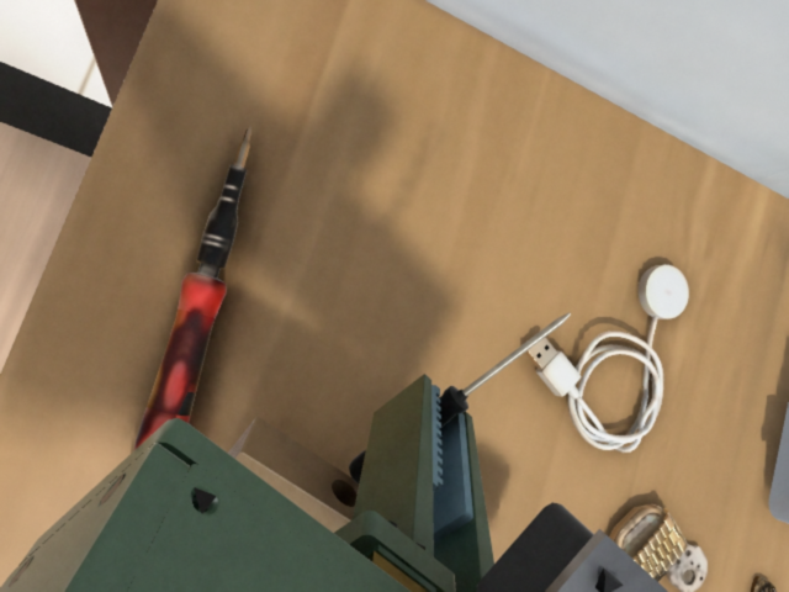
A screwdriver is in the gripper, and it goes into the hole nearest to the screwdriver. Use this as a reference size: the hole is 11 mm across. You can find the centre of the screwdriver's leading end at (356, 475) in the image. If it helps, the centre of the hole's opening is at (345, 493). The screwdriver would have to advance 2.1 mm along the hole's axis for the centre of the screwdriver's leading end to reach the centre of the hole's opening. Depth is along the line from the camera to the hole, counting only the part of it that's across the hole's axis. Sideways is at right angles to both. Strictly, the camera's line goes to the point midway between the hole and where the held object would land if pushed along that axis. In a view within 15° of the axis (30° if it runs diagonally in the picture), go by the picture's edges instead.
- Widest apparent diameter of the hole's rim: 33 px
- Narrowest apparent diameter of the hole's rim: 19 px
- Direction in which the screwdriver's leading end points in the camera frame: [-0.72, 0.62, 0.32]

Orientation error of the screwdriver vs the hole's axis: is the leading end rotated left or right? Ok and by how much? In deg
Left, 9°
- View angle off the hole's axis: 57°
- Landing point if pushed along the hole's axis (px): (352, 479)

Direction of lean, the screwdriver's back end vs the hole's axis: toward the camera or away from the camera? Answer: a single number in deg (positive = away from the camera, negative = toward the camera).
-1
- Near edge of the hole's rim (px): (338, 500)
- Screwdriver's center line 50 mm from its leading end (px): (464, 393)

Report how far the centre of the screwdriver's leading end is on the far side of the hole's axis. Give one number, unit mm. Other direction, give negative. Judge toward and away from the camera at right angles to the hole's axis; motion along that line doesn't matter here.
9.4

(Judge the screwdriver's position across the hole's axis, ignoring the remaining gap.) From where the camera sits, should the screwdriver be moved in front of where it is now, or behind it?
in front
